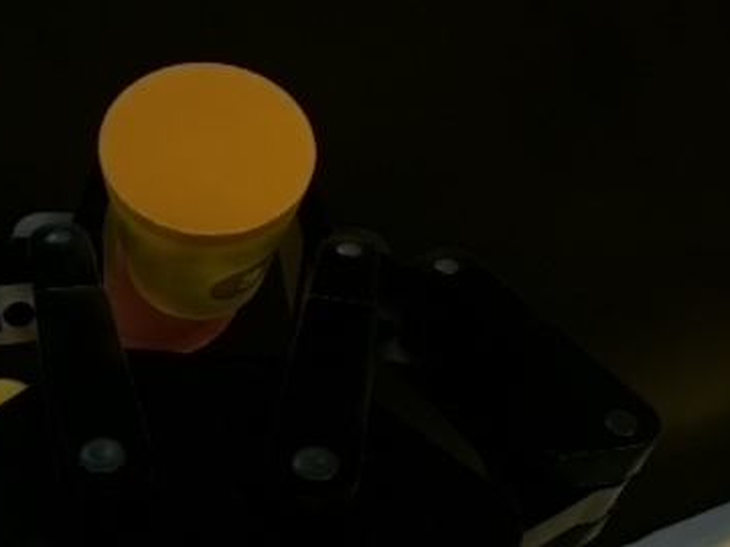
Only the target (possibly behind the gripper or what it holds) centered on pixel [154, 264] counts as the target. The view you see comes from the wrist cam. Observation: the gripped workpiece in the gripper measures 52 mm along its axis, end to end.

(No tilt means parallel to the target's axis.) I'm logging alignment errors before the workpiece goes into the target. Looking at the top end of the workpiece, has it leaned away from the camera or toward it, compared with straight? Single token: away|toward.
away
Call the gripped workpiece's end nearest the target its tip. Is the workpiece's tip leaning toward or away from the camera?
It's leaning toward the camera.
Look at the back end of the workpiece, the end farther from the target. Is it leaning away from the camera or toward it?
Away
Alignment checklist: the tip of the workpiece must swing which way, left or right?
right
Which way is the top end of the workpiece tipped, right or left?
It's tipped right.
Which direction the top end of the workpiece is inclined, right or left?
It is inclined to the right.
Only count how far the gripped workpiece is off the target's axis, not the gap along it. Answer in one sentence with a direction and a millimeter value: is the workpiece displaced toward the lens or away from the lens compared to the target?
It is displaced 3 mm toward the lens.
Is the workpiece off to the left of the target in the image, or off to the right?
It's off to the right.
